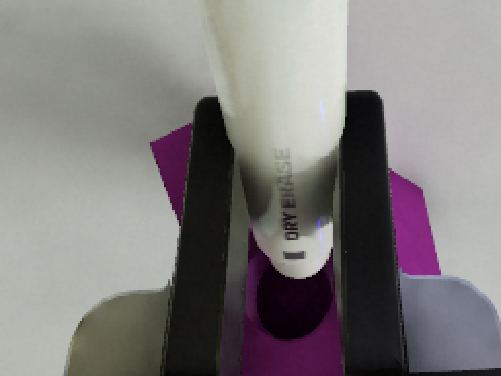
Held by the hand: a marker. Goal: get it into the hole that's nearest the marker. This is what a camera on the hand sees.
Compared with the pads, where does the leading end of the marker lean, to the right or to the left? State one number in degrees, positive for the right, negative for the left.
0
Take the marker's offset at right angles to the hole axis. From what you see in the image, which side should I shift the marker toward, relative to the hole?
The left
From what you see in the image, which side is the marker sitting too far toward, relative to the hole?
The right
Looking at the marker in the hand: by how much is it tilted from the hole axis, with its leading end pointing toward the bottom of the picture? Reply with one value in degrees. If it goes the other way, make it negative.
13
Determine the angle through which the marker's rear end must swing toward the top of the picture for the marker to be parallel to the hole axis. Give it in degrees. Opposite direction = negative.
-13
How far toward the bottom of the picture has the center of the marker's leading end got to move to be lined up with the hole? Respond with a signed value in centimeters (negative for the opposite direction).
0.7
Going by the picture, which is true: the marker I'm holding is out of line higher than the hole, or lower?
higher
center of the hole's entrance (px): (287, 286)
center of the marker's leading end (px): (299, 247)
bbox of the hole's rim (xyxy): [242, 238, 333, 339]
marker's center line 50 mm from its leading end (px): (285, 114)
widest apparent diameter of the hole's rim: 103 px
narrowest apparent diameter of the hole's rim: 91 px
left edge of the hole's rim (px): (242, 286)
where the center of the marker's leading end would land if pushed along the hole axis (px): (299, 249)
